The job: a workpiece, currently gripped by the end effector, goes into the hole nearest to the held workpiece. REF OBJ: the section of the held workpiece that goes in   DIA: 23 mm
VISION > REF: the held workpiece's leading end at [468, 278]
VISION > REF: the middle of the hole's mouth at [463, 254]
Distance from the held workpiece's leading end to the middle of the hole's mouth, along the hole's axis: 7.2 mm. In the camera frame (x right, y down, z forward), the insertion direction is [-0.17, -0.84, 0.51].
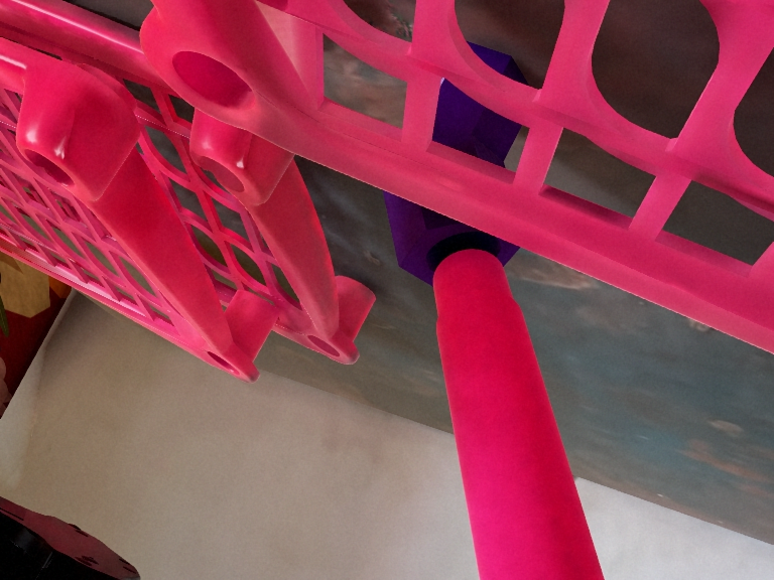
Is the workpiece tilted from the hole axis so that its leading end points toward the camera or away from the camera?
away
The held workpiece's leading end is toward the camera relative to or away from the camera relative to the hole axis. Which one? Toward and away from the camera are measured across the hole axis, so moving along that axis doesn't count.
away
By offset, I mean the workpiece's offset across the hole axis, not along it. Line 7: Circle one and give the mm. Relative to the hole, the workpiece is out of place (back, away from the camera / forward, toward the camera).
Back, away from the camera, 3.1 mm
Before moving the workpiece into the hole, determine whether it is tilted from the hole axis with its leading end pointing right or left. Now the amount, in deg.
0°
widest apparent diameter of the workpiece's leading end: 72 px
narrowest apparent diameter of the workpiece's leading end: 58 px
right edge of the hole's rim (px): [500, 244]
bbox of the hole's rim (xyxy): [425, 231, 500, 275]
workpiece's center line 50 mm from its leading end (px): [493, 382]
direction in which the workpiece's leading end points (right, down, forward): [-0.06, -0.58, 0.82]
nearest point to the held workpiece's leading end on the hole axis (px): [468, 273]
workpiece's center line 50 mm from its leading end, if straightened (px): [505, 423]
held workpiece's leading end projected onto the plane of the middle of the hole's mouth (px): [463, 259]
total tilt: 24°
